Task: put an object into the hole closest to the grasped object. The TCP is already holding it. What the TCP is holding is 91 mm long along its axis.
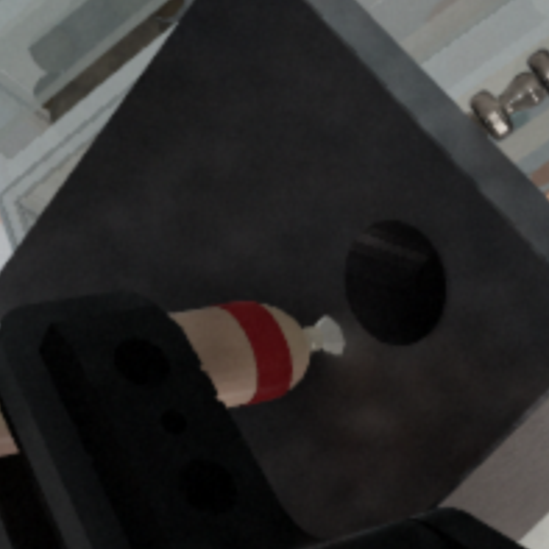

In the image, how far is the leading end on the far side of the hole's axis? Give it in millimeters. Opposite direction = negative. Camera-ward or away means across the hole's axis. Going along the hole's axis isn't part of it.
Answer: 7.5
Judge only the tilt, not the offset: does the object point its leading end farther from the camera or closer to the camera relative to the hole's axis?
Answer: closer
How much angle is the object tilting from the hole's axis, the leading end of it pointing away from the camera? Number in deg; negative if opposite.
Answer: -9
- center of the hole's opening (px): [393, 281]
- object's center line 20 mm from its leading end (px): [218, 355]
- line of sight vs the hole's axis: 37 degrees
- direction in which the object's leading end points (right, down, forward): [0.82, -0.09, 0.56]
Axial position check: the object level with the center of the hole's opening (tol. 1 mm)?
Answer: yes
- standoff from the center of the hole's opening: 1.0 mm
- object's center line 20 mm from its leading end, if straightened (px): [238, 313]
